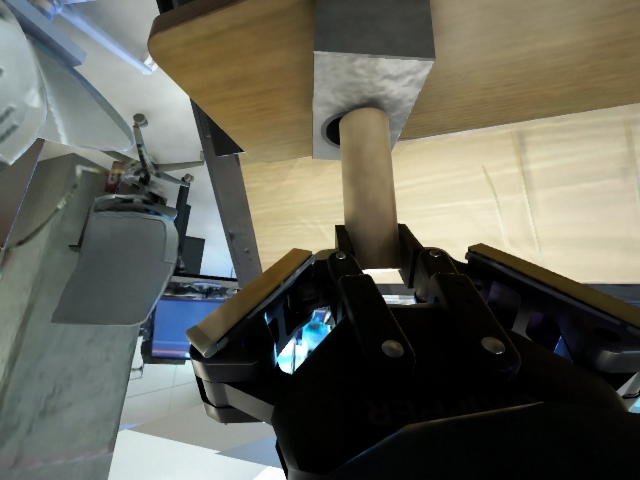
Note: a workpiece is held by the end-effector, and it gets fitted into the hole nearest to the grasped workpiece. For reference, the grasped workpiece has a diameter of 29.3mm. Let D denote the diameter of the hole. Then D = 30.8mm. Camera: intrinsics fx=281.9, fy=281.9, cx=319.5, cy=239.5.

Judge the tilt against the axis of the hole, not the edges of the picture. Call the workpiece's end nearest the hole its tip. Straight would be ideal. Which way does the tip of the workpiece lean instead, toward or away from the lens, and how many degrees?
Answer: Toward the lens, 7°
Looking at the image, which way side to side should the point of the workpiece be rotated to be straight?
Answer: Right
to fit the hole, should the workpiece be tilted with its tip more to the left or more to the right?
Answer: right
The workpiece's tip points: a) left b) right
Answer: a
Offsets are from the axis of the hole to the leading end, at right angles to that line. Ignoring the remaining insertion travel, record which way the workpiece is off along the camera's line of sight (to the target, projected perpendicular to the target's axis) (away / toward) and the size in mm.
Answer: Toward, 12.4 mm
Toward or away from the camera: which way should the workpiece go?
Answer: Away from the camera
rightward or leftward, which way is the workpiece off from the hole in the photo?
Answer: rightward
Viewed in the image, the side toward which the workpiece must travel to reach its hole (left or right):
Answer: Left
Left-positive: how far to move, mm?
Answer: 8.7 mm
